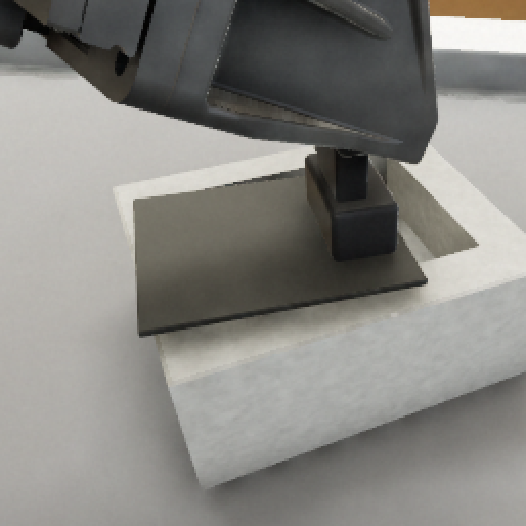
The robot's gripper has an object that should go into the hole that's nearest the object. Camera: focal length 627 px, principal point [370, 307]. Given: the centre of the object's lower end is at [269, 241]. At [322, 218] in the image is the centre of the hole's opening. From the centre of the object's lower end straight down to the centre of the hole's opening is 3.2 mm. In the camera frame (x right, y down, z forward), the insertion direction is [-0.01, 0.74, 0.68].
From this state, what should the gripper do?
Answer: Twist the object 8° counterclockwise, as seen from its back end. Move the object 0.016 m right and 0.014 m away from the camera. Then guide it straight in.
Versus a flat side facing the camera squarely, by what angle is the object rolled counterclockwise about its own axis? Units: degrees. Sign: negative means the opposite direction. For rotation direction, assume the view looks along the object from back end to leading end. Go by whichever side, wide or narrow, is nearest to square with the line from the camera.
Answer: 7
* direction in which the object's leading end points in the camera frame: [-0.02, 0.75, 0.66]
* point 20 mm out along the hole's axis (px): [319, 158]
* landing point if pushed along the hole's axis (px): [270, 250]
